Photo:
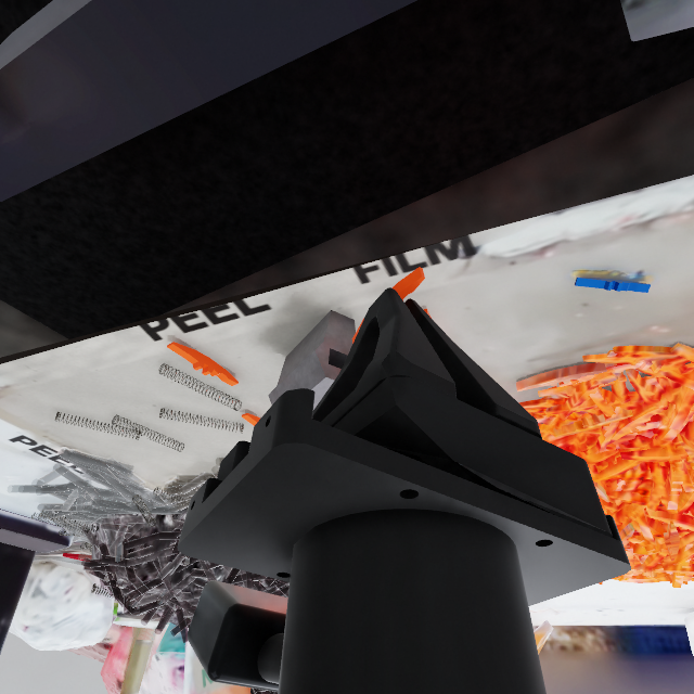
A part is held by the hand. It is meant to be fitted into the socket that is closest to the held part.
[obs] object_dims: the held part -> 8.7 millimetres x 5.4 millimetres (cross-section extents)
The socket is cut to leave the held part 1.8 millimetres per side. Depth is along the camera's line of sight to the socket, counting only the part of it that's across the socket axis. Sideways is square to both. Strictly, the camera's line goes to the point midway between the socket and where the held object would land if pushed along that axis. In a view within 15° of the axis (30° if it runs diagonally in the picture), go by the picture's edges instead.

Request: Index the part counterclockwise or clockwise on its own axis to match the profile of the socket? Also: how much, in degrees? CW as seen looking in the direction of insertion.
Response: 5° clockwise
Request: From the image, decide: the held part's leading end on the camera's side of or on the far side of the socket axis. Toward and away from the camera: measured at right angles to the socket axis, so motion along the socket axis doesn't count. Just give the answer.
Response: camera's side
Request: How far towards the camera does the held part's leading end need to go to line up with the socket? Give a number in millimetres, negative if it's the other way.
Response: -4.4
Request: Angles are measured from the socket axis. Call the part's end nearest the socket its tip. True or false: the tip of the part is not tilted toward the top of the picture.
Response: True
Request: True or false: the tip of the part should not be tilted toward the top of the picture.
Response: False
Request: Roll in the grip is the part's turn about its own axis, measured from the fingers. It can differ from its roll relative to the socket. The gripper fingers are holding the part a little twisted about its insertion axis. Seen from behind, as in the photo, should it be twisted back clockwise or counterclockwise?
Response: Clockwise
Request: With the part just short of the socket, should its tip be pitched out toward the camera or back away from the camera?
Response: Back away from the camera
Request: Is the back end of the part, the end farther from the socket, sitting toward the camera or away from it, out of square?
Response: Away from it
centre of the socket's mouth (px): [340, 360]
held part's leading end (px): [353, 344]
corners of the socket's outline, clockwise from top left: [329, 348], [351, 356], [351, 372], [328, 364]
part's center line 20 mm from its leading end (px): [380, 317]
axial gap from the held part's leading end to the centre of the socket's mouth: 17.8 mm
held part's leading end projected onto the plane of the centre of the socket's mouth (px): [333, 362]
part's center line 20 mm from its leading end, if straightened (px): [380, 320]
